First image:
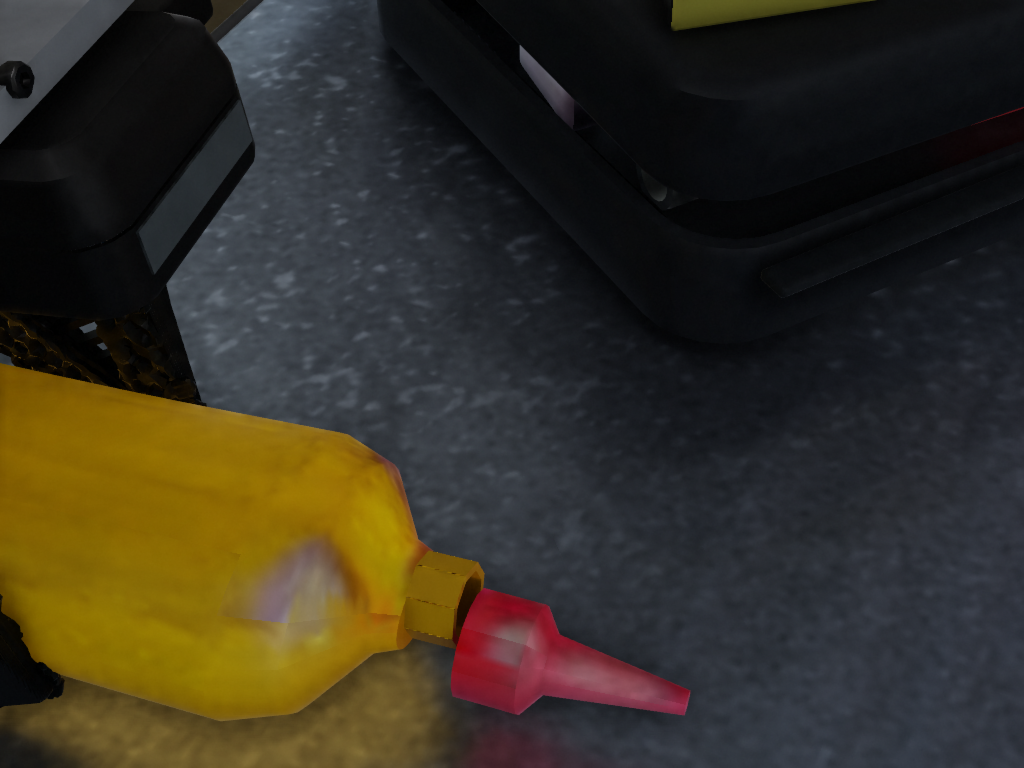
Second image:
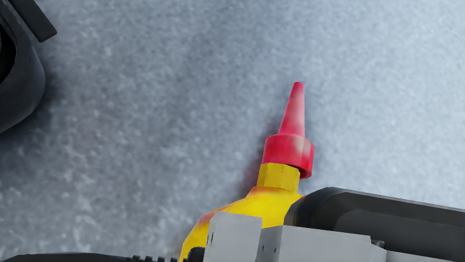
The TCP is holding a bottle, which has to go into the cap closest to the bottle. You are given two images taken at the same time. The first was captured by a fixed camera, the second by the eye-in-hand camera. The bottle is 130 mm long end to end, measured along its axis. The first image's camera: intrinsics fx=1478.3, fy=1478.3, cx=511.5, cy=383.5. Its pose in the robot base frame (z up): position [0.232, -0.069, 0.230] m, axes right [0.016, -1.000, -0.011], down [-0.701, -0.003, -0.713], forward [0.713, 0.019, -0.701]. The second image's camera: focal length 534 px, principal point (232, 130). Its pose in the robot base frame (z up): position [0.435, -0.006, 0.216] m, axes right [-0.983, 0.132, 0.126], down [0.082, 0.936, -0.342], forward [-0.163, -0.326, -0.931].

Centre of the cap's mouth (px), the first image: (471, 642)
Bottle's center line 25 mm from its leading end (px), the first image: (336, 573)
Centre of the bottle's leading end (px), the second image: (280, 168)
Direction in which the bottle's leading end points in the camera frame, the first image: [0.94, 0.19, -0.28]
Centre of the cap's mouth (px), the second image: (286, 170)
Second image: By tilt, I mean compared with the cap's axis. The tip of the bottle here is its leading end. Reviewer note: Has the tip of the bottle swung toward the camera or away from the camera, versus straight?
The tip has swung 3° toward the camera.
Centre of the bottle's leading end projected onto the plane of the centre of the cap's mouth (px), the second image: (281, 164)
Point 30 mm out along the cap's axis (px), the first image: (313, 597)
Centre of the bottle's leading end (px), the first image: (468, 606)
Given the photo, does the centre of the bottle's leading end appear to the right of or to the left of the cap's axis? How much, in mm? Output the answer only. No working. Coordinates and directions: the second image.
2 mm left
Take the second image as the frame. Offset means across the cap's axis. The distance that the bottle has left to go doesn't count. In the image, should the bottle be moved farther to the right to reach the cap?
Yes
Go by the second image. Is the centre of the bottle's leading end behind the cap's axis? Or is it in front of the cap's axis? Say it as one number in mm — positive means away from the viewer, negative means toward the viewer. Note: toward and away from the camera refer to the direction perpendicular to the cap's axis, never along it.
-6
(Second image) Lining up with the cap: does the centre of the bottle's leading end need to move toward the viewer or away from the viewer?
Away
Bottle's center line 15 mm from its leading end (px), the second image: (273, 207)
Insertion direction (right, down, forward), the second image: [0.19, -0.92, 0.35]
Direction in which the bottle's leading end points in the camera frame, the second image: [0.19, -0.93, 0.31]
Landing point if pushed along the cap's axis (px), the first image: (477, 608)
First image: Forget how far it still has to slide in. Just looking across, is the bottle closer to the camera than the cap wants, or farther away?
closer
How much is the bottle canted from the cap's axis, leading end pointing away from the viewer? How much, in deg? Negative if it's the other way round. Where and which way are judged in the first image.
-2
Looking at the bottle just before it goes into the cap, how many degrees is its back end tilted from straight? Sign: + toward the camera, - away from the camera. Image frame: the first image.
-2°
